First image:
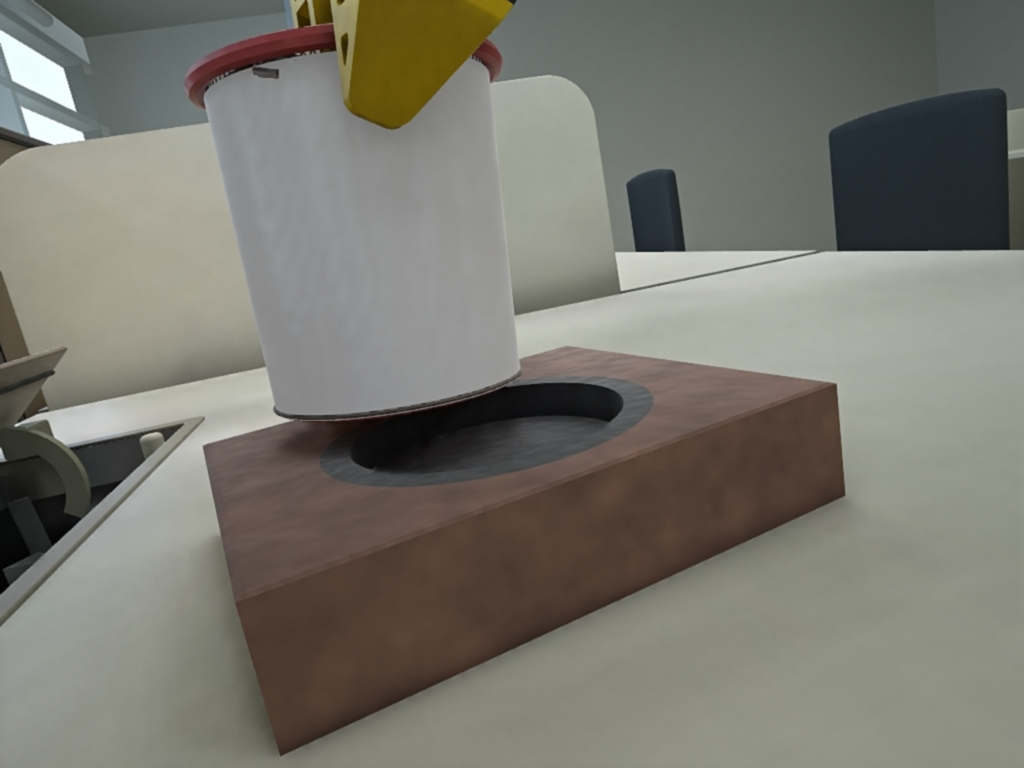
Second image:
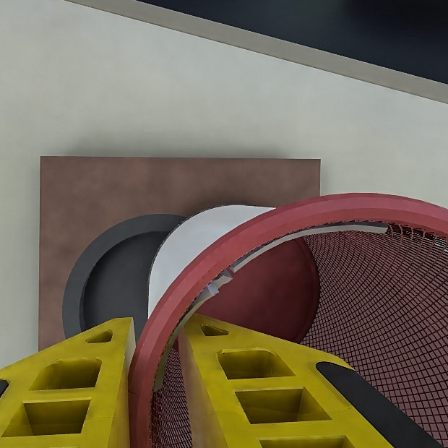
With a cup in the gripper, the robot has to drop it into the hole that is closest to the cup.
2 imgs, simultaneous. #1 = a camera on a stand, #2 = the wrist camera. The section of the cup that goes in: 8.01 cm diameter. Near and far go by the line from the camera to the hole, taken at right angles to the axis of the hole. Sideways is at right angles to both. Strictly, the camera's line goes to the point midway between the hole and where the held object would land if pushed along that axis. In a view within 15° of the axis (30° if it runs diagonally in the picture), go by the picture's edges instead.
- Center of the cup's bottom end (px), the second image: (233, 289)
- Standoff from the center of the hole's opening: 8 mm
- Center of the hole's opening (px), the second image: (161, 313)
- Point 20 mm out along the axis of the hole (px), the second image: (163, 326)
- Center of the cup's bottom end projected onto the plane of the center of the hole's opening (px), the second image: (229, 285)
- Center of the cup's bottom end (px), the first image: (401, 391)
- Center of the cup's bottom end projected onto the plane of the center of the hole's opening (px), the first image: (407, 415)
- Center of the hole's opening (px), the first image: (486, 420)
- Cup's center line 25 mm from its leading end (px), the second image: (249, 307)
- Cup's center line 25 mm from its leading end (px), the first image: (389, 315)
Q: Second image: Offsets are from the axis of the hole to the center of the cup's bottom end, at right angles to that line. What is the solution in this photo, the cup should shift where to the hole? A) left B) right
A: A
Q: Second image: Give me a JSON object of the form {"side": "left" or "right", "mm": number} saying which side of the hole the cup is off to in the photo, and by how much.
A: {"side": "right", "mm": 36}
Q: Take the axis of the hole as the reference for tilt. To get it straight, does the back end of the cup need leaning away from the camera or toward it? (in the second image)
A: Toward the camera
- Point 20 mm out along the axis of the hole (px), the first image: (473, 355)
